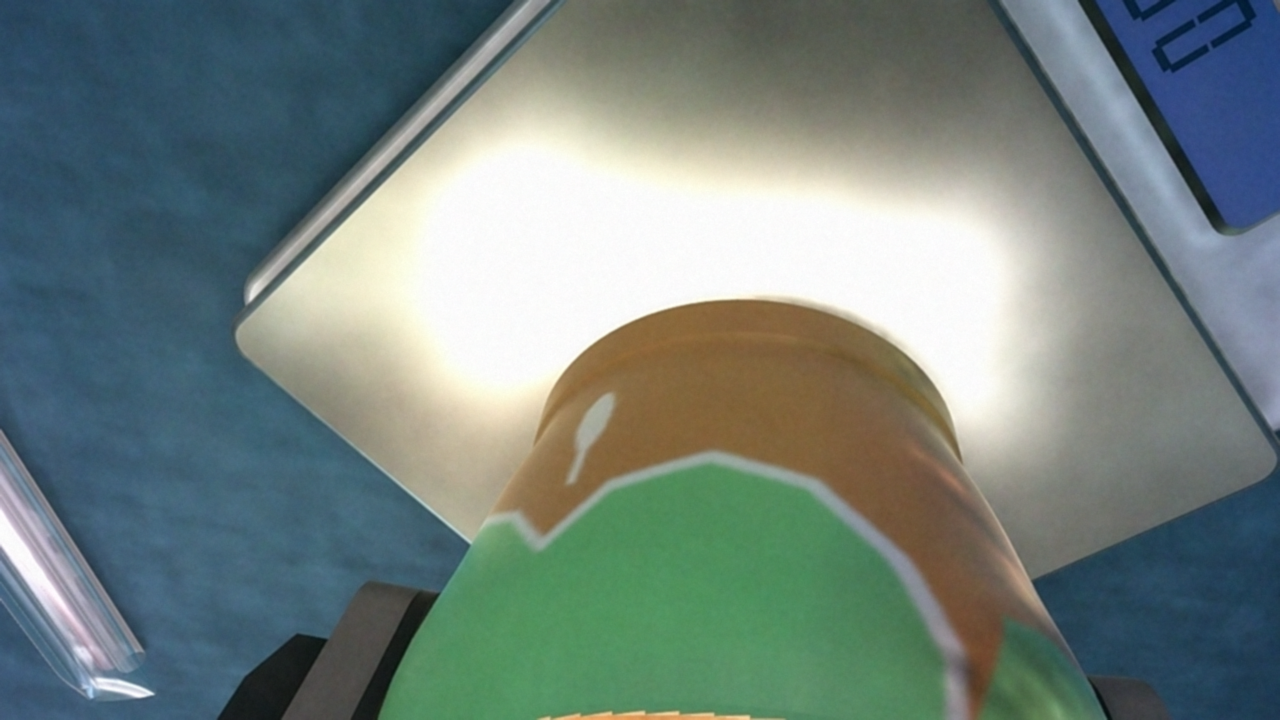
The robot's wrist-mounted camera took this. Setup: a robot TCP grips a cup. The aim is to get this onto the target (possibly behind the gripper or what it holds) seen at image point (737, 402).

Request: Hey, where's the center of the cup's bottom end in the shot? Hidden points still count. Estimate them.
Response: (741, 461)

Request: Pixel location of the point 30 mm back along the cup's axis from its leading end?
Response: (734, 703)

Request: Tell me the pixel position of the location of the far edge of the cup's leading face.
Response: (738, 582)

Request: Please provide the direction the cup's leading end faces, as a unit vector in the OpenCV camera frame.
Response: [0.11, -0.64, 0.76]

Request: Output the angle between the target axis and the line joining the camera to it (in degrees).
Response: 35 degrees

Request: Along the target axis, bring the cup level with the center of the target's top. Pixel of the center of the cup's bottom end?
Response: (741, 409)

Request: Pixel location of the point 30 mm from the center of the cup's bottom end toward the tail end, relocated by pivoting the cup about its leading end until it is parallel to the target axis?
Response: (737, 675)

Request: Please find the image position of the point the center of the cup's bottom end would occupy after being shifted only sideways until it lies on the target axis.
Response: (735, 452)

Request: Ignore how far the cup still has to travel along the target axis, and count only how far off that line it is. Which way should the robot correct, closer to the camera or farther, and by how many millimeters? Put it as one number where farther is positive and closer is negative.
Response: -1.2 mm

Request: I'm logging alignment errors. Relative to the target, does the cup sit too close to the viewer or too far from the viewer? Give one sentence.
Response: It sits too far from the viewer.

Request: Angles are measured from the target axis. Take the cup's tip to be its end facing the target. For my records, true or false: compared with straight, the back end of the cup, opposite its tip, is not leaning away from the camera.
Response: False

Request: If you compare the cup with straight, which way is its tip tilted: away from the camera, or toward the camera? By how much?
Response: Toward the camera, 8 degrees

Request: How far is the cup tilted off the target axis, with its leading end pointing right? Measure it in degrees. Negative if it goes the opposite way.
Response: 0

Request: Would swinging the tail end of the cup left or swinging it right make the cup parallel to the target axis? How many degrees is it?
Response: 0 degrees
